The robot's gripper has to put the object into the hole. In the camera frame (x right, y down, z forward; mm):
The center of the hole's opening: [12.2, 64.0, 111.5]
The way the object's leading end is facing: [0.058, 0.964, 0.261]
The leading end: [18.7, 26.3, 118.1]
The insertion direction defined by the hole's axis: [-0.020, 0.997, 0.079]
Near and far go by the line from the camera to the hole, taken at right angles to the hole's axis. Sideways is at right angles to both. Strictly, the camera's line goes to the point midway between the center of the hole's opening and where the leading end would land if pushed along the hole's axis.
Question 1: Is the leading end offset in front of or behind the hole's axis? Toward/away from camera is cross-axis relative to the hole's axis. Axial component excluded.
Behind
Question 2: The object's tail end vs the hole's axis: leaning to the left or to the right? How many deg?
Left, 3 degrees
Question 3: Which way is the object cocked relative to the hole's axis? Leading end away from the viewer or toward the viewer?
Away
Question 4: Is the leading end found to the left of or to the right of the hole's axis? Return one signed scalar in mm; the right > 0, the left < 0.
4.2
